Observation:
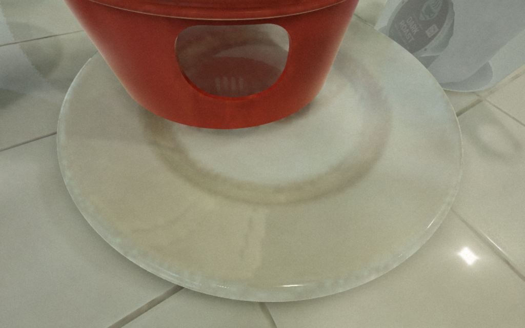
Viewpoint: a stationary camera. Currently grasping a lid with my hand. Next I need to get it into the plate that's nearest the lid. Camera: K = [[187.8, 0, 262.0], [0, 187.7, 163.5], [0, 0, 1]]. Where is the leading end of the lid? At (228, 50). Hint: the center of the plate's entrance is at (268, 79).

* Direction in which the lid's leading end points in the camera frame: [-0.06, 0.49, 0.87]
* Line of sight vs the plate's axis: 53°
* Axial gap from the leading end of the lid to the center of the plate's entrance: 5.3 mm
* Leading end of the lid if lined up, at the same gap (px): (269, 71)
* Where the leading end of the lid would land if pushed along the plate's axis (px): (229, 59)
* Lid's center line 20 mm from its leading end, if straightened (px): (225, 10)
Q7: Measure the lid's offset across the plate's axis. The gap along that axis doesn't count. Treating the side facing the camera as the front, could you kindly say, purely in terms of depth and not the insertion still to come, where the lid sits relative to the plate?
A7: Behind it
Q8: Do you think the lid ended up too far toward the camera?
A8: No
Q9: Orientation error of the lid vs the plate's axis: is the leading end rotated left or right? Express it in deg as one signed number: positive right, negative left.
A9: 0
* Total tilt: 0°
